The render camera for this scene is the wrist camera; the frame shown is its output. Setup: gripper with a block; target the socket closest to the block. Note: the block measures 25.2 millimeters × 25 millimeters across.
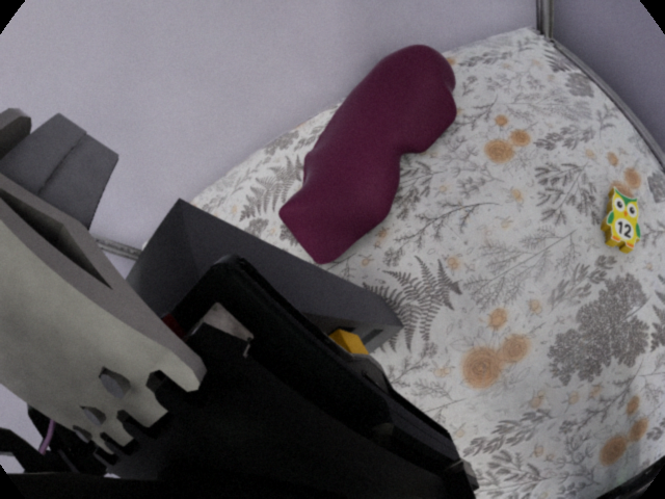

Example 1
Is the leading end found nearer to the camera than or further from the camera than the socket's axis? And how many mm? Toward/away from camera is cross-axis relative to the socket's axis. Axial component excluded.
Hard to tell from this view: probably between 14.0 mm nearer and 2.0 mm nearer. I'd look again from closer, or from another side.

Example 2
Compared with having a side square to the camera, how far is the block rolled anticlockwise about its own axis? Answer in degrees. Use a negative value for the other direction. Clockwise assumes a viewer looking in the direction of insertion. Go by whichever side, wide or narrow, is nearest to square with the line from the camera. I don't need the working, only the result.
24

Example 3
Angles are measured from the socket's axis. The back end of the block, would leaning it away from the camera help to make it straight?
Yes

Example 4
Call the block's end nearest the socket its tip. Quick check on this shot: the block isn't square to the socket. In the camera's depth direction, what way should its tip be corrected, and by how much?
Toward the camera, 9°
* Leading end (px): [333, 342]
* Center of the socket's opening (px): [331, 340]
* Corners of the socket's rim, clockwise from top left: [304, 352], [338, 326], [356, 327], [325, 351]
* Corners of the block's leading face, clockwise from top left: [307, 351], [338, 327], [357, 334], [329, 355]
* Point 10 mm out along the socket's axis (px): [339, 352]
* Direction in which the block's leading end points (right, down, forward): [-0.42, -0.64, 0.64]
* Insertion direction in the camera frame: [-0.52, -0.69, 0.51]
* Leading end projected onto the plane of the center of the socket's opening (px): [330, 337]
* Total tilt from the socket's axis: 10°
